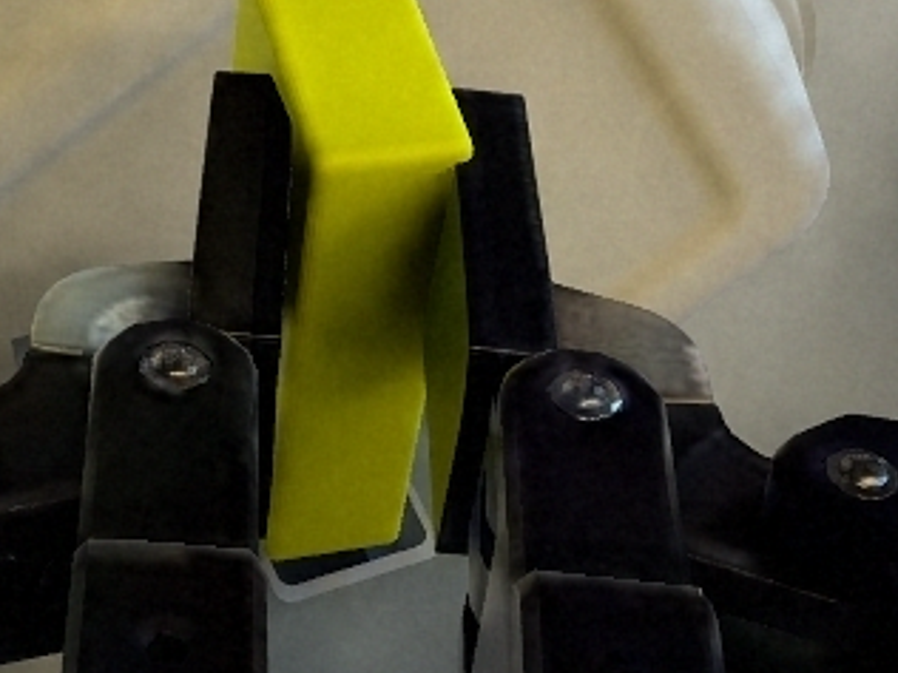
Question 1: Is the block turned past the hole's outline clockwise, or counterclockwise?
clockwise

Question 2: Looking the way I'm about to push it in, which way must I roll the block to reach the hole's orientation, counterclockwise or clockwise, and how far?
Counterclockwise, 8.6°.

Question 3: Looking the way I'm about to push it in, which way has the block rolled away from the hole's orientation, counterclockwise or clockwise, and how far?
Clockwise, 8.6°.

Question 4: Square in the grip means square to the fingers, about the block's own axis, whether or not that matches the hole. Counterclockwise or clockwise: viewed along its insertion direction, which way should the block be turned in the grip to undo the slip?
It should be turned clockwise in the grip.

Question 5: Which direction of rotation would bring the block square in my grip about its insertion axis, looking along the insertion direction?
Clockwise

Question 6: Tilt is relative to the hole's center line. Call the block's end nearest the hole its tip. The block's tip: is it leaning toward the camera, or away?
toward

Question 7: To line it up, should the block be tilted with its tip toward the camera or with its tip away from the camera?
Tilt it 3.6° with its tip away from the camera.

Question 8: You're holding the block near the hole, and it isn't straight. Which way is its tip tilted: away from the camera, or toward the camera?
toward

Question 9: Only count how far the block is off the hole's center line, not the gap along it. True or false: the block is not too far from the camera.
True

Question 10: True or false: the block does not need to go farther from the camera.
False

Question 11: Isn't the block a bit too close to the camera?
Yes
